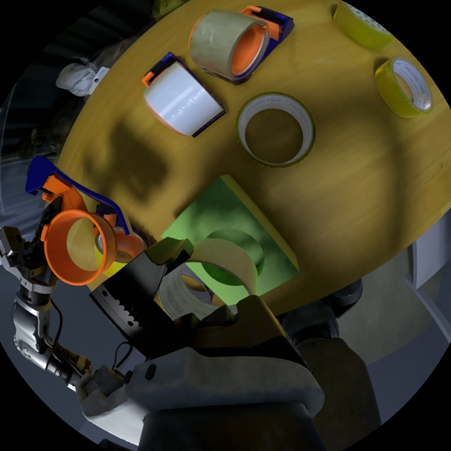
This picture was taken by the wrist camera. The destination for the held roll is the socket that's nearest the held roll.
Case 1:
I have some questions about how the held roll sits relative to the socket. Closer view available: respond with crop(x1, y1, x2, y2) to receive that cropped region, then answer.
crop(140, 210, 320, 390)
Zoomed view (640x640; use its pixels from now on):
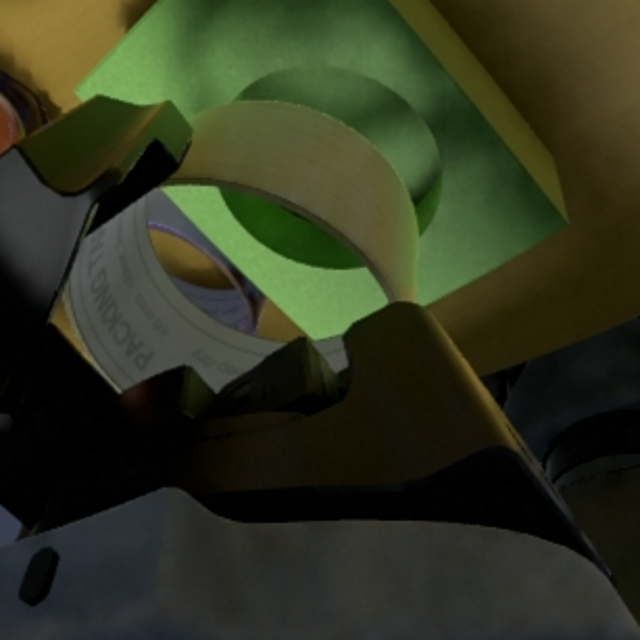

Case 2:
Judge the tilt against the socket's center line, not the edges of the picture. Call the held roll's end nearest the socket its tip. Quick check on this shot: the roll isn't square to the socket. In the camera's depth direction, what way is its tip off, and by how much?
Away from the camera, 5°

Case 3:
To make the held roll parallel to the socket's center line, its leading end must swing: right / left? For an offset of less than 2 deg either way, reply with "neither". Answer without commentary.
neither

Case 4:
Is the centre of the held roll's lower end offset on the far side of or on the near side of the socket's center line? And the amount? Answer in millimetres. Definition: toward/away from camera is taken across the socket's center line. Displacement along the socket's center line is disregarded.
5.7 mm to the near side

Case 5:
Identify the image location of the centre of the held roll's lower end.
[272, 236]

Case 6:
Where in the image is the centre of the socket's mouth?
[323, 176]

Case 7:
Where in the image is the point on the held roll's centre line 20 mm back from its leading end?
[253, 277]

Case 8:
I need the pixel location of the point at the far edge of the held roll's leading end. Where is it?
[230, 332]

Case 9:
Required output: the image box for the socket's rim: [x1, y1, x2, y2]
[212, 65, 442, 269]

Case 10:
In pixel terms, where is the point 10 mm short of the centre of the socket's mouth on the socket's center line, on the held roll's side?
[317, 191]

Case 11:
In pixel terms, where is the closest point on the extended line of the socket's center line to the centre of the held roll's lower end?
[288, 260]

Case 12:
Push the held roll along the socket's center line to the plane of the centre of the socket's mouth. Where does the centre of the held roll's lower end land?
[311, 155]

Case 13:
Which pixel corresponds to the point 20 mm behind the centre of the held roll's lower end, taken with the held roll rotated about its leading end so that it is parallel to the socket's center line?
[250, 282]
